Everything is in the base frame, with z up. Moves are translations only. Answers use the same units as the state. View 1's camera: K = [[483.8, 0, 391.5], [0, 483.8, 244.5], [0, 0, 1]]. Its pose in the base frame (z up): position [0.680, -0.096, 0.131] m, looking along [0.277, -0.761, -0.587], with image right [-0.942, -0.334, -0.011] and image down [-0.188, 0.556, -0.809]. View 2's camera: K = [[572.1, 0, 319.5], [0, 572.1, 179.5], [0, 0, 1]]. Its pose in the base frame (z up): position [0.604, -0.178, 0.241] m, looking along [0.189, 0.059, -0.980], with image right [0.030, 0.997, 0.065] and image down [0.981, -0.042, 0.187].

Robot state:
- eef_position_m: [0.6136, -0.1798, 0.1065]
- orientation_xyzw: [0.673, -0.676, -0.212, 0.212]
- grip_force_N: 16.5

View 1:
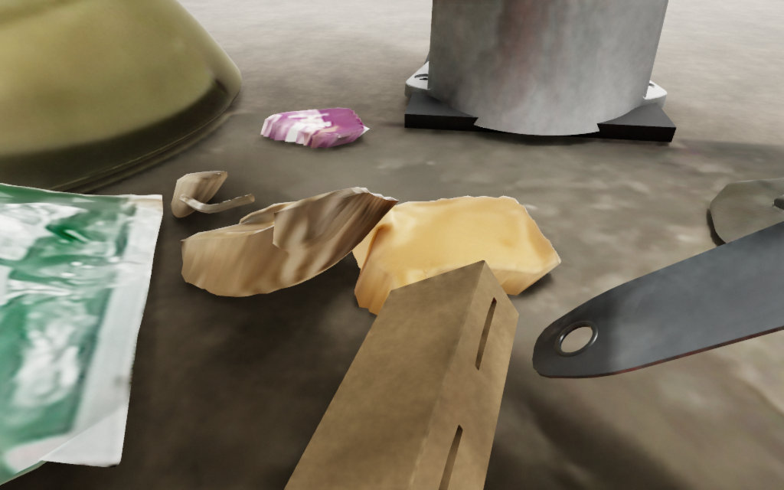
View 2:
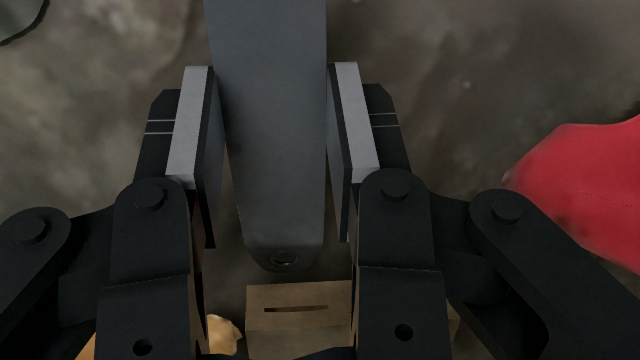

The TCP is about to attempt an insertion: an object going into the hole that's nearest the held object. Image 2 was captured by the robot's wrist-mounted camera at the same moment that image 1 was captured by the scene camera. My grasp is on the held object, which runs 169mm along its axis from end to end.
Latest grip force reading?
16.5 N
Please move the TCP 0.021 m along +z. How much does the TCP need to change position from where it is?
[0.0000, 0.0000, 0.0210]
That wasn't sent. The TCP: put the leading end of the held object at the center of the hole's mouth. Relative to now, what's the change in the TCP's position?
[0.0114, 0.0029, 0.0071]
